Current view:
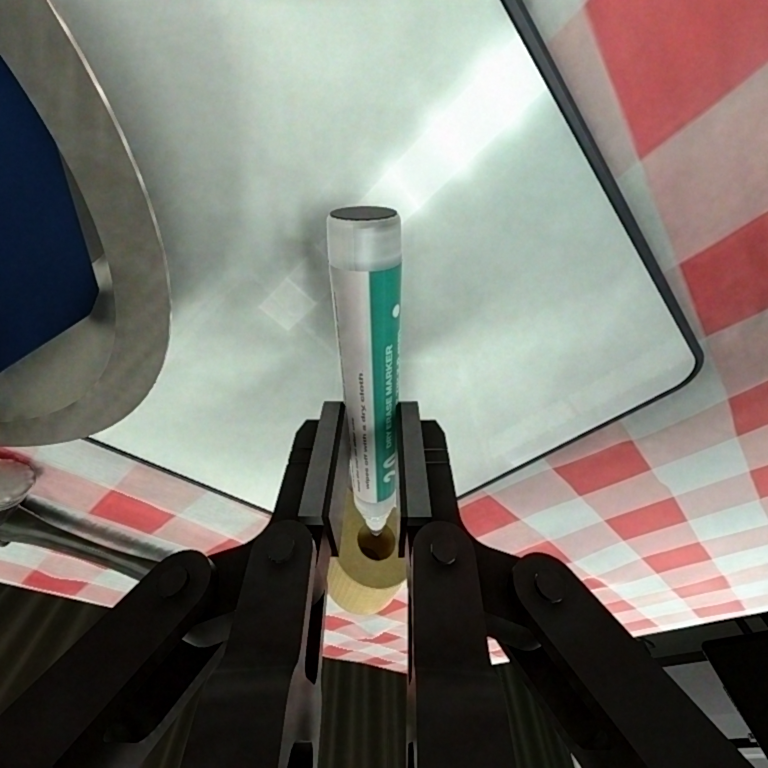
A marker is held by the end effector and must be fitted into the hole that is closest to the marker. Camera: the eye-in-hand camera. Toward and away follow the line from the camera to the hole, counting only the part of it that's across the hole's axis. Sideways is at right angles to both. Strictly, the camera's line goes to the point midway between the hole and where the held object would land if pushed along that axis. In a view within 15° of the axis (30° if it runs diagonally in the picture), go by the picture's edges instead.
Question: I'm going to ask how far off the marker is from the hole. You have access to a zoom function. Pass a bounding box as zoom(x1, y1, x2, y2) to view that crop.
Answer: zoom(270, 440, 450, 620)
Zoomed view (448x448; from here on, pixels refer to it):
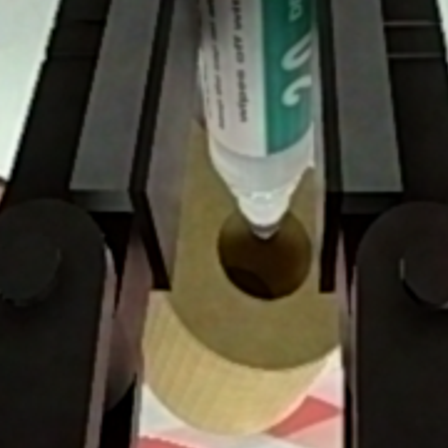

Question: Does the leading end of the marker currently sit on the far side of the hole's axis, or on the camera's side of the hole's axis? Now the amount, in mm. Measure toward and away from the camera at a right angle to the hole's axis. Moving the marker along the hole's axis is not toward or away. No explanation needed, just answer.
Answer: camera's side, 3 mm

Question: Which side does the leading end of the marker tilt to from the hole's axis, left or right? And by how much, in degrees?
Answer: right, 14°
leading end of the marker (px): (265, 233)
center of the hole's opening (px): (265, 248)
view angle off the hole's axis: 28°
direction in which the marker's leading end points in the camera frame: [0.01, 0.80, 0.61]
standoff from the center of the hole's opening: 11 mm
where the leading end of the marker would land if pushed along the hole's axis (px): (251, 261)
